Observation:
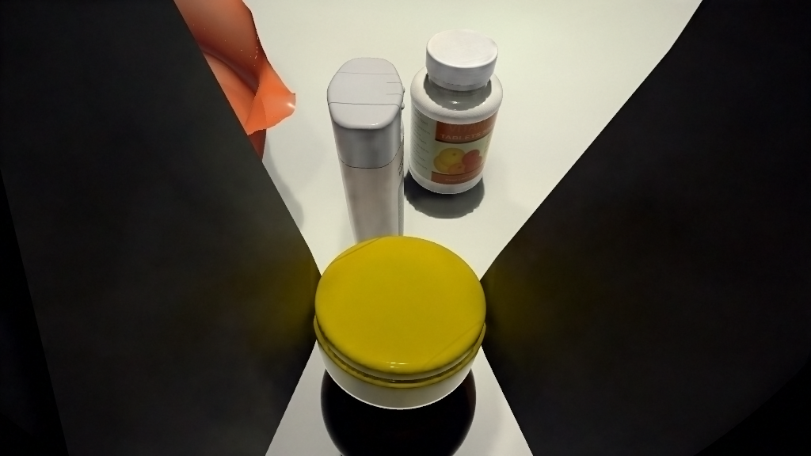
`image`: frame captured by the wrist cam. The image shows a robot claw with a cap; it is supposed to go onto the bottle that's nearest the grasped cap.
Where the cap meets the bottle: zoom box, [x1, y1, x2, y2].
[270, 136, 590, 456]
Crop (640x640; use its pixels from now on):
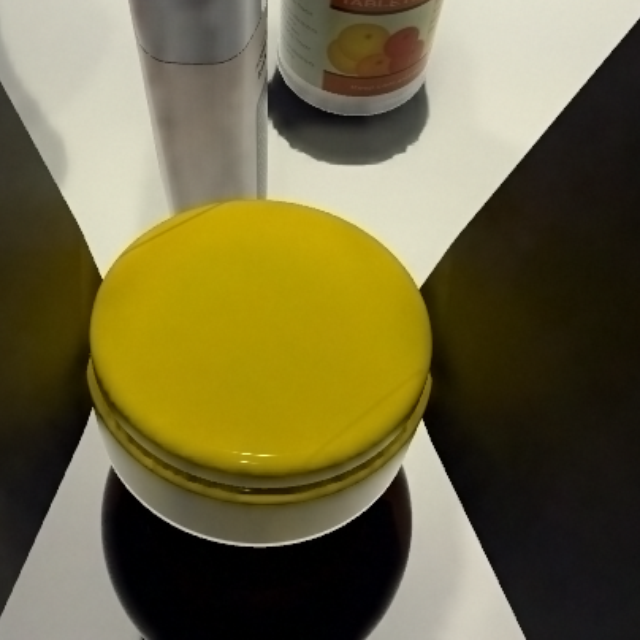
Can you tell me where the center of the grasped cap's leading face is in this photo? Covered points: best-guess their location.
x=256, y=388
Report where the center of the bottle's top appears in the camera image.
x=256, y=454
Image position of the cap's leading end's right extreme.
x=411, y=391
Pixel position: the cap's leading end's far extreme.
x=254, y=272
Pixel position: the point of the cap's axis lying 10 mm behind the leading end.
x=260, y=339
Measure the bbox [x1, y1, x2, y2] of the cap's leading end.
[97, 272, 413, 547]
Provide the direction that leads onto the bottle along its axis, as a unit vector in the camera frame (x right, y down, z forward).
[-0.01, 0.58, 0.82]
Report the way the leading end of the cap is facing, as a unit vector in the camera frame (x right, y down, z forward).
[-0.06, 0.75, 0.66]
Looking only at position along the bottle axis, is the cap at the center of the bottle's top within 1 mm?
No
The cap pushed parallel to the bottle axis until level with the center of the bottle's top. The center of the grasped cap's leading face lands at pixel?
x=256, y=414
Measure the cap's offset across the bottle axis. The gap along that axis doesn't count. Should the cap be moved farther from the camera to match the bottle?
No
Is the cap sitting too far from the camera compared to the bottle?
Yes
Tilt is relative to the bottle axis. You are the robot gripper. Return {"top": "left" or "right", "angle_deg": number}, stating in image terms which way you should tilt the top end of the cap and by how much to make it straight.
{"top": "left", "angle_deg": 3.0}
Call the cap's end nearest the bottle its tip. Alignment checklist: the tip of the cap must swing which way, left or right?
right
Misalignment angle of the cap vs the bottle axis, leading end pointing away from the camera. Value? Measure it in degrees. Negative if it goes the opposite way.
-13.5
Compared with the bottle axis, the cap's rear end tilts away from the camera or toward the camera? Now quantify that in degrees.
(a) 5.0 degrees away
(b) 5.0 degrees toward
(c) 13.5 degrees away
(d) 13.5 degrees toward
c
